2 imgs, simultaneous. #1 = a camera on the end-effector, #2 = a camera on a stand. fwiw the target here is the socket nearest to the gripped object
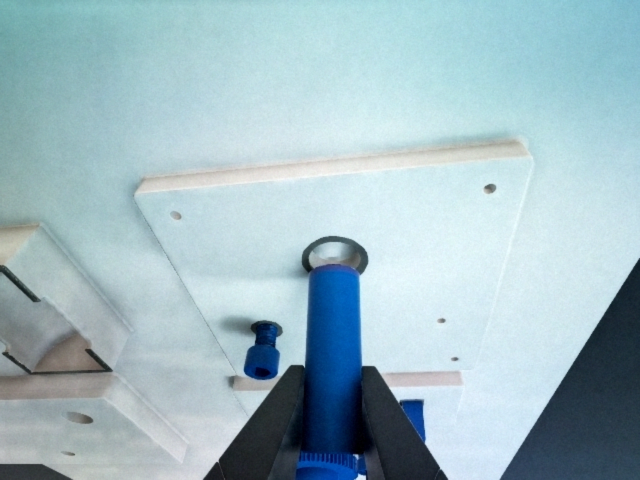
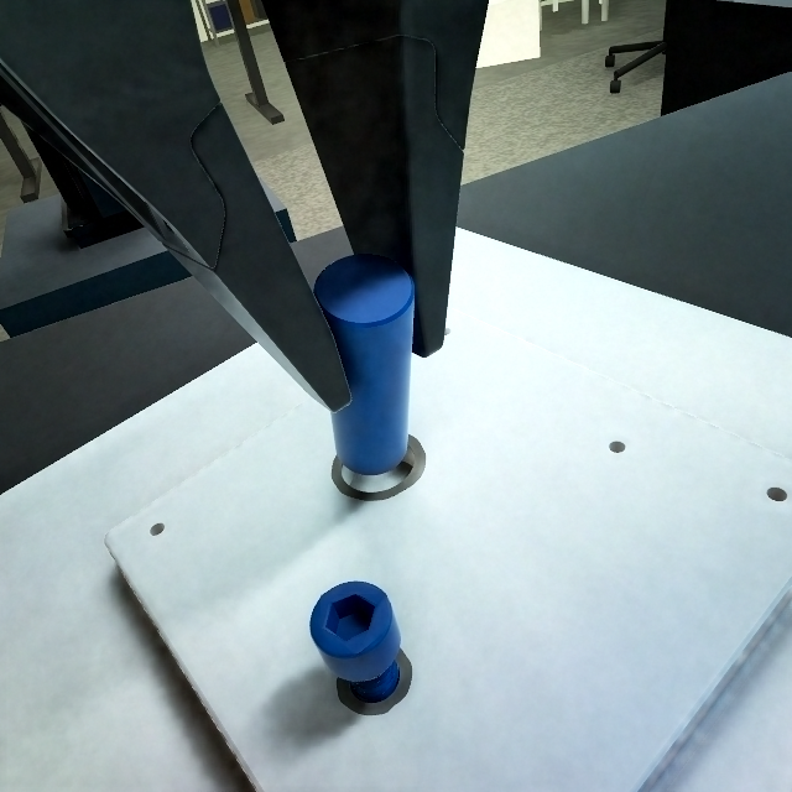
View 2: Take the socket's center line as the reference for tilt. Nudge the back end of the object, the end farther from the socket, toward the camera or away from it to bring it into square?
Away from it
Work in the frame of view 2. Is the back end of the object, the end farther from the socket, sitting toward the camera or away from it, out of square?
Toward the camera
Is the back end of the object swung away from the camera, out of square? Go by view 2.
No
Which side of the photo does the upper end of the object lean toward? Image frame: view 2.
The right.
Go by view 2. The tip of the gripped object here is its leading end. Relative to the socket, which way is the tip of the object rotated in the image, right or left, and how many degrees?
Left, 7 degrees
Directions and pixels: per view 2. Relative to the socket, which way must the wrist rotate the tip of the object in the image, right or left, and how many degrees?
Right, 7 degrees
